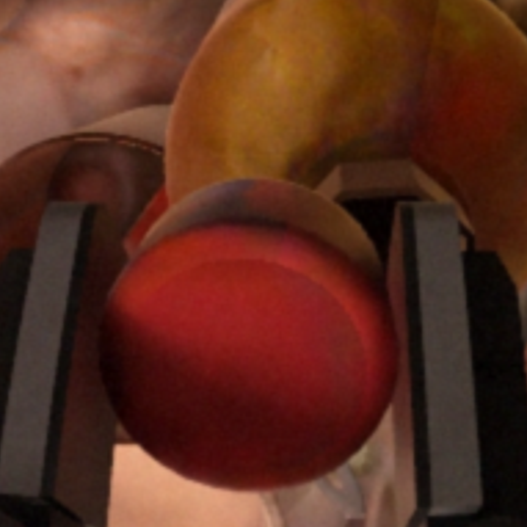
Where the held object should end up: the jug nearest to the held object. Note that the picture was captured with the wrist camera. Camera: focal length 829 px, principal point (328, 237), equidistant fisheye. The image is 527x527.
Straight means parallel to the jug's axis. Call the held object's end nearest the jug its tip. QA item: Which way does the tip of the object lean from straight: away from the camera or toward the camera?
The tip leans 2° away from the camera.

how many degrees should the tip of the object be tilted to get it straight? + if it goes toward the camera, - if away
+2°

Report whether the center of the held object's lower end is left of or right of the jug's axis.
Left

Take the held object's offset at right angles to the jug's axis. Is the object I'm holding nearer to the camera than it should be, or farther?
It's nearer than it should be.

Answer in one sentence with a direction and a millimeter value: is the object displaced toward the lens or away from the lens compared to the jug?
It is displaced 1 mm toward the lens.
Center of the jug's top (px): (385, 276)
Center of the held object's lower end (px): (257, 301)
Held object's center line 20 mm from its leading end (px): (247, 366)
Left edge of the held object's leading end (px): (130, 300)
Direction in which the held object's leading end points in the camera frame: [-0.02, -0.30, 0.95]
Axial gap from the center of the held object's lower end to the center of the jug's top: 13 mm
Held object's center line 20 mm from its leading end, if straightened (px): (244, 371)
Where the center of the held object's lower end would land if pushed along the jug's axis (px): (264, 267)
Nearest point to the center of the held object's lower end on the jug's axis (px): (391, 311)
